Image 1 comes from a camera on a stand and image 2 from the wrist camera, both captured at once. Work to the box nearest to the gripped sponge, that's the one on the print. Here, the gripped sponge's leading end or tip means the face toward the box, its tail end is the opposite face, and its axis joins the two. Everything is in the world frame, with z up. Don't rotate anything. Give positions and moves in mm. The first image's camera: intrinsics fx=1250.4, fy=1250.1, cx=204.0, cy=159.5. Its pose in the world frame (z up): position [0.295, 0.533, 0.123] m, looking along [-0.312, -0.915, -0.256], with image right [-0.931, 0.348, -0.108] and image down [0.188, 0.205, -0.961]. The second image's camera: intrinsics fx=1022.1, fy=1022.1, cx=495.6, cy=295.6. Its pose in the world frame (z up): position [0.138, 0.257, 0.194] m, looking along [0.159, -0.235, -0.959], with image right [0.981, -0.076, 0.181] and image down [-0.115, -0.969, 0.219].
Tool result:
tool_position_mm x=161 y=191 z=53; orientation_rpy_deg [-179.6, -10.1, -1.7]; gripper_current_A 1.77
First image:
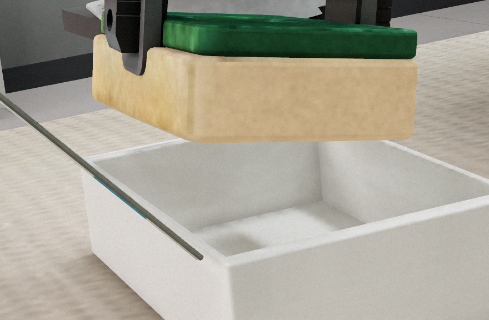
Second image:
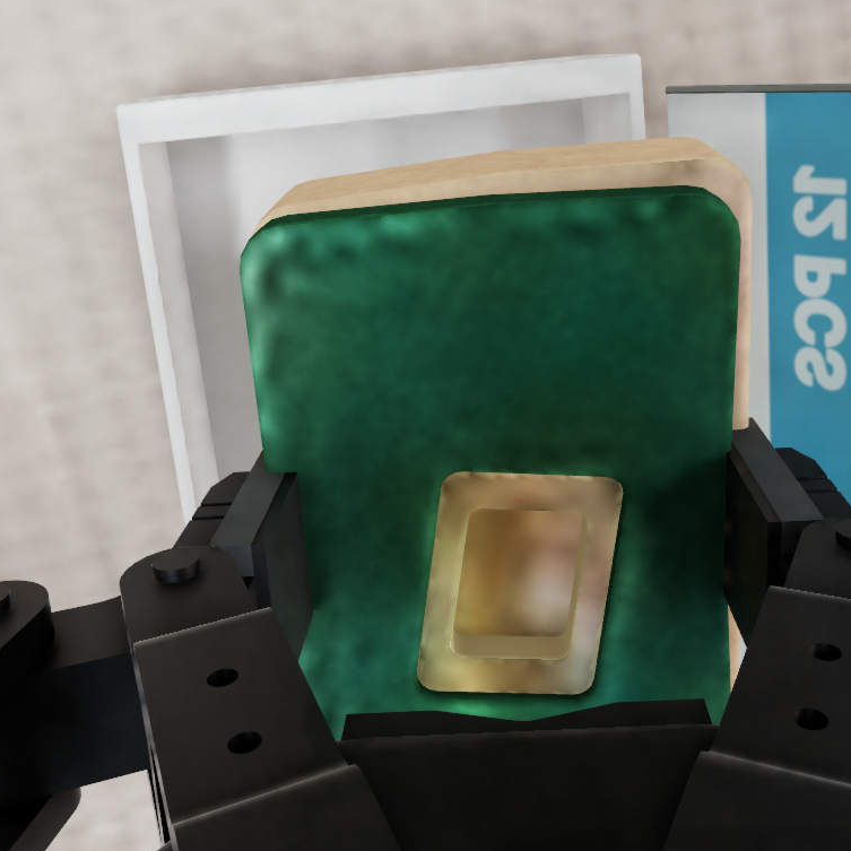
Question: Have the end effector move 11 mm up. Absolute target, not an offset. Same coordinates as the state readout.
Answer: x=161 y=191 z=64
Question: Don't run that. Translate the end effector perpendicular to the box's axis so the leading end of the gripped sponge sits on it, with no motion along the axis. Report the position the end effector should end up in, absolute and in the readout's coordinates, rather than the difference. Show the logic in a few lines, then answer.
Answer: Now at x=161 y=191 z=53
Move by x=-11 y=-1 z=0
x: 161 - 11 = 150
y: 191 - 1 = 190
z: 53 + 0 = 53
So: x=150 y=190 z=53
